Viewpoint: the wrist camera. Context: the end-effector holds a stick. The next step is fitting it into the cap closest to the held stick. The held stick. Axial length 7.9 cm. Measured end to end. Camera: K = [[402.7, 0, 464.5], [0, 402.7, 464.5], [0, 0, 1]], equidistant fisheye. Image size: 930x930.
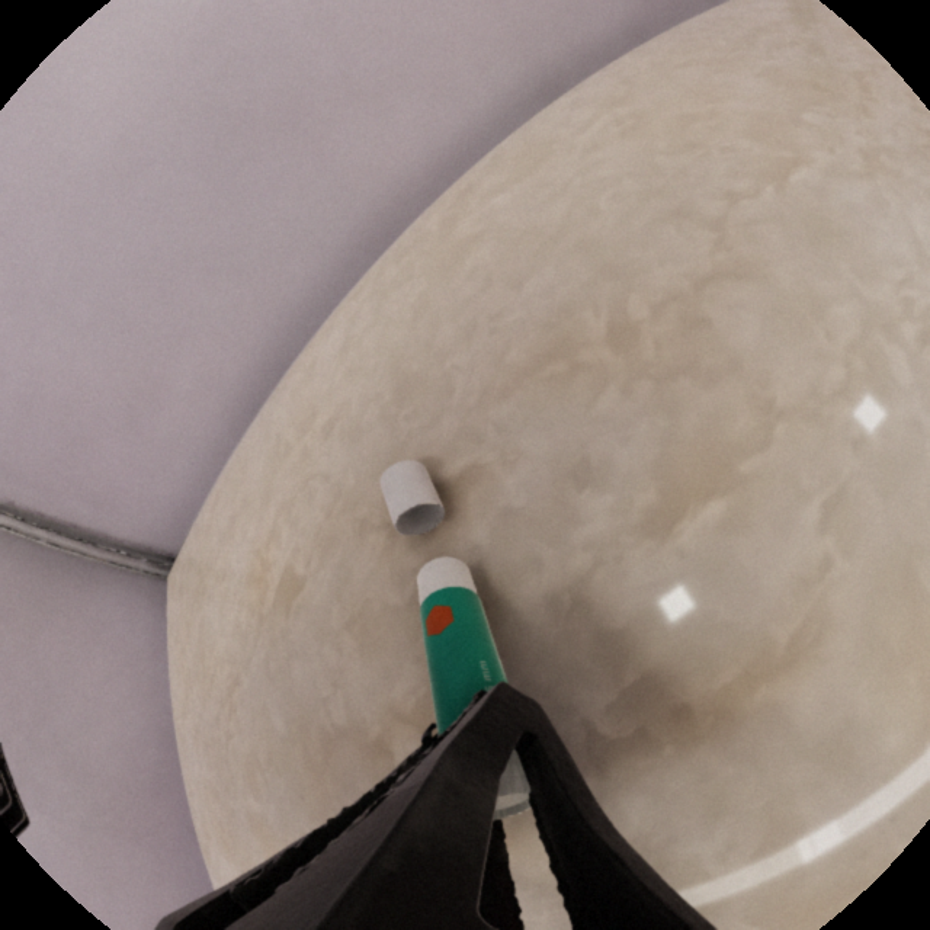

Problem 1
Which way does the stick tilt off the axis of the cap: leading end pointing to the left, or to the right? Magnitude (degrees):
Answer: right, 6 degrees

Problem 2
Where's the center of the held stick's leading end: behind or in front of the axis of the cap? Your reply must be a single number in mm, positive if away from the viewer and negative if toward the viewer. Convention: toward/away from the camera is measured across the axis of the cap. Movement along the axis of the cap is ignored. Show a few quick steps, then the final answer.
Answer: Leading end at x=443, y=577, cap at x=420, y=520
Gap along the axis ≈ 23.8 mm
Pushed straight in, it lands at x=421, y=522
Its miss has a component of 2.7 px away from the viewer
Scale that way ≈ 1.5 px/mm
Offset = 2.7 / 1.5 = 1.8 mm
Answer: +1.8

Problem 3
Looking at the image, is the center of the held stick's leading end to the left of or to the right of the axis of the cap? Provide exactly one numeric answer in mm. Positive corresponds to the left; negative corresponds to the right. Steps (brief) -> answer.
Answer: Leading end at x=443, y=577, cap at x=420, y=520
Gap along the axis ≈ 23.8 mm
Pushed straight in, it lands at x=421, y=522
Its miss has a component of 0.4 px to the right
Scale that way ≈ 2.74 px/mm
Offset = 0.4 / 2.74 = 0.1 mm
Answer: -0.1

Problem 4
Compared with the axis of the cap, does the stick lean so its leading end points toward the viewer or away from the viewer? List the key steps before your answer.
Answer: If it were straight, the stick would be seen about 65° from end-on
It's seen about 40° from end-on
Its back end leans 65 - 40 = 25° toward the viewer, so its leading end points away from the viewer
Answer: away

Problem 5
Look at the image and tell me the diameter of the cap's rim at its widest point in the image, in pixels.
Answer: 51 px

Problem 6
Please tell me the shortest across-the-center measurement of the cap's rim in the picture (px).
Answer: 28 px

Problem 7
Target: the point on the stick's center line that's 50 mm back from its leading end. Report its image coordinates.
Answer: x=472, y=701

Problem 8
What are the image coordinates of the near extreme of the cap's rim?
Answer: x=414, y=506

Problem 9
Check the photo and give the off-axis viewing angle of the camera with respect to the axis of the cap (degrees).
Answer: 57 degrees

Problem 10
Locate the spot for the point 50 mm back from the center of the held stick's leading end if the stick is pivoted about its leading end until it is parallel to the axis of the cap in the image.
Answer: x=504, y=716
